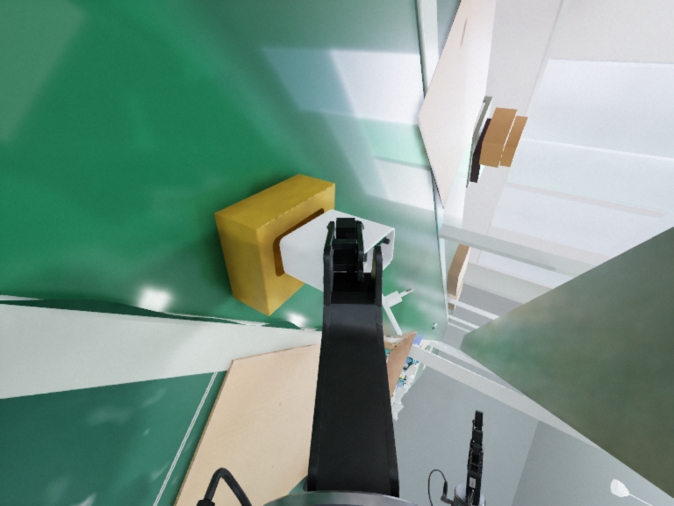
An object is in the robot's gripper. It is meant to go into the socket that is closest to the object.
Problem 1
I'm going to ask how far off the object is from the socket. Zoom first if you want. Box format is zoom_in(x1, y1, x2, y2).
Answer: zoom_in(220, 160, 400, 340)
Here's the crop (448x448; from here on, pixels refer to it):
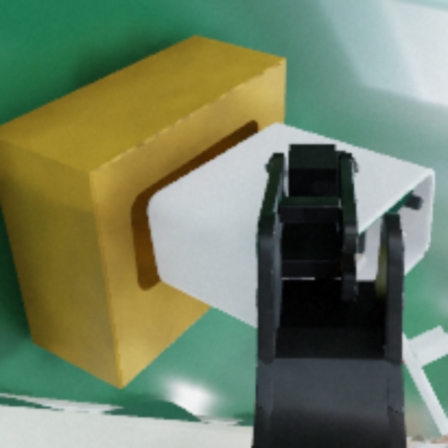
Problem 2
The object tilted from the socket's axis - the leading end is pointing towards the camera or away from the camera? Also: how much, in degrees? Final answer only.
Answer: away, 7°
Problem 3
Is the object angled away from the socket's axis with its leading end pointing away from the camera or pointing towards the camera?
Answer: away
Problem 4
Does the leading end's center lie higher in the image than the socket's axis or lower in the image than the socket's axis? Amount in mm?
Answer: higher, 3.0 mm
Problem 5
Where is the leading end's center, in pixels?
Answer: (221, 197)
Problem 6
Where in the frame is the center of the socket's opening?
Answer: (202, 201)
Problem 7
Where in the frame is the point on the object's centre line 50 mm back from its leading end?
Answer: (360, 252)
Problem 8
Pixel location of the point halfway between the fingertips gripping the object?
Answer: (327, 219)
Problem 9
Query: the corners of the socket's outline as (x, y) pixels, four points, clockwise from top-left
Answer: (128, 200), (258, 115), (258, 201), (139, 297)
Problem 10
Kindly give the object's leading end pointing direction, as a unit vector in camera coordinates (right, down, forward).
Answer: [-0.79, -0.31, 0.52]
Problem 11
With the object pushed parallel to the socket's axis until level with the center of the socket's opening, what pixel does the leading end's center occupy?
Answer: (202, 190)
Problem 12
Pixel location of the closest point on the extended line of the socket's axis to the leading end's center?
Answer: (221, 208)
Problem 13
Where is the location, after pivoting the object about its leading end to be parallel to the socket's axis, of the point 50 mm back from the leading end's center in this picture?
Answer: (369, 251)
